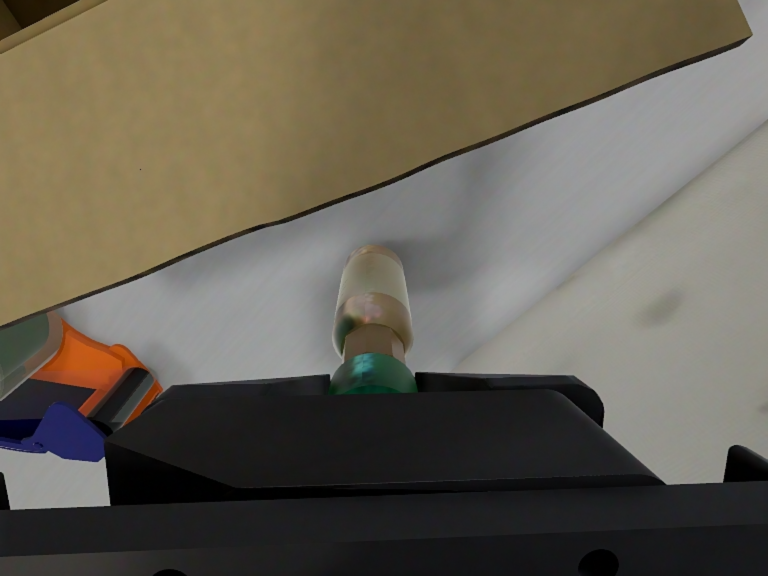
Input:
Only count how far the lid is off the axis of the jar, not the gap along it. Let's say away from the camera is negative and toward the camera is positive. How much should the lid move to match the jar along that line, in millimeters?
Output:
-3.6 mm

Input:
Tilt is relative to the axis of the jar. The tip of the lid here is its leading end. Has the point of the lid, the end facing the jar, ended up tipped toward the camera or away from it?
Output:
Away from it
